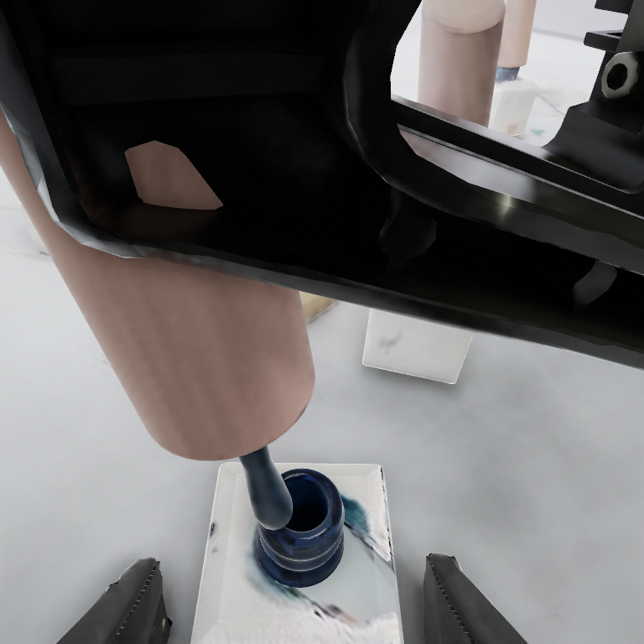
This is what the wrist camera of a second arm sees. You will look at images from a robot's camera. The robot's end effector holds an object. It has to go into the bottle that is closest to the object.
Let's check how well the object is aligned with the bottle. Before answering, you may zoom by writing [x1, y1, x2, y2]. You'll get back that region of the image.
[130, 314, 460, 644]
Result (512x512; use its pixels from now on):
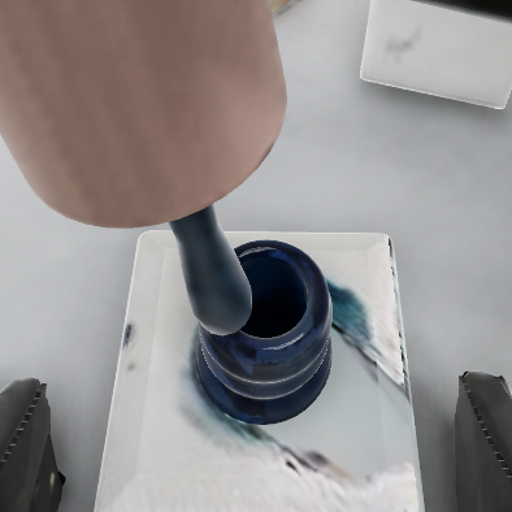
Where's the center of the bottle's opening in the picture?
(266, 292)
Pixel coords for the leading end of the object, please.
(227, 314)
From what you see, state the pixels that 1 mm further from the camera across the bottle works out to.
10.7
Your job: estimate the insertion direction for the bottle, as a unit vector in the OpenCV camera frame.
[-0.04, 0.73, 0.68]
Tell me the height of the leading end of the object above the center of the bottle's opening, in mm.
4.7
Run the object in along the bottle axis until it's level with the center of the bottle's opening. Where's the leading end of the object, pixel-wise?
(228, 339)
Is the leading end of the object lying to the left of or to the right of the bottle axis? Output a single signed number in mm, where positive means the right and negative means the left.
-3.3
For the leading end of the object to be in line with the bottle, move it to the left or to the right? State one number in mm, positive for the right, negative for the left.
3.3
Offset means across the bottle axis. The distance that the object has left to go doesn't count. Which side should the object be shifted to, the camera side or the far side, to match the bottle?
The far side, 4.1 mm.
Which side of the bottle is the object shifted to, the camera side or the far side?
The camera side, 4.1 mm.
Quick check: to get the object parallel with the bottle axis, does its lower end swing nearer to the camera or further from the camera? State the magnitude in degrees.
1° further
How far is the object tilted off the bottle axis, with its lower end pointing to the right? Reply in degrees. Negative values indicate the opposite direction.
9
